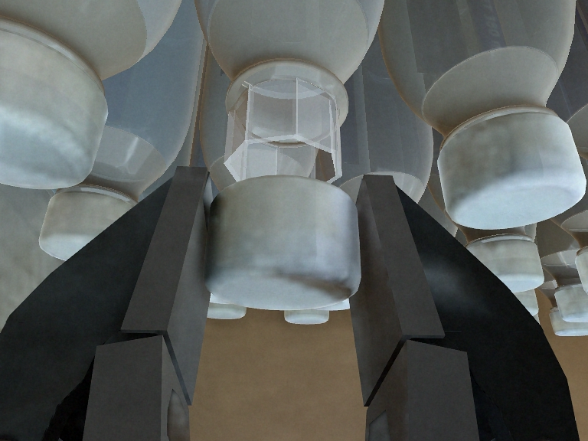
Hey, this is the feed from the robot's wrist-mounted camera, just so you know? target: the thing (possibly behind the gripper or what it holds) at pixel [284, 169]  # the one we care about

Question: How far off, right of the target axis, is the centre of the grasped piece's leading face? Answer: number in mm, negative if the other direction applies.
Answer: 0.1
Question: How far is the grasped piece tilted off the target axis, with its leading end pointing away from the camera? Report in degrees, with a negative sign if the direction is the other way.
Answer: 3.0
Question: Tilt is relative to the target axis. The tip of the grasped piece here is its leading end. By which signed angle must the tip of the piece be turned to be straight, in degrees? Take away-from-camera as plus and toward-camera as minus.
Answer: -3.0°
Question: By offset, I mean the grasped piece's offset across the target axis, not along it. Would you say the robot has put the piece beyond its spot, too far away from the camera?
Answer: Yes
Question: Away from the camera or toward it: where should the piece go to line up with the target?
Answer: Toward it
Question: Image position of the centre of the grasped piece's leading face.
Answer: (283, 213)
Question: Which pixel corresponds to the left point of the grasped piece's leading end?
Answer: (210, 212)
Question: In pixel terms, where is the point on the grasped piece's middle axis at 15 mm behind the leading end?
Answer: (282, 278)
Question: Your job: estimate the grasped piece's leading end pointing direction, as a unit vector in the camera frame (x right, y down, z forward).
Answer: [0.01, -0.90, 0.44]
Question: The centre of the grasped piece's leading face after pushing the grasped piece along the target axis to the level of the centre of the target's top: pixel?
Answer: (284, 176)
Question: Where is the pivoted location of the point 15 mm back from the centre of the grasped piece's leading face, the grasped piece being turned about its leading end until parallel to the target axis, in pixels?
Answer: (282, 279)
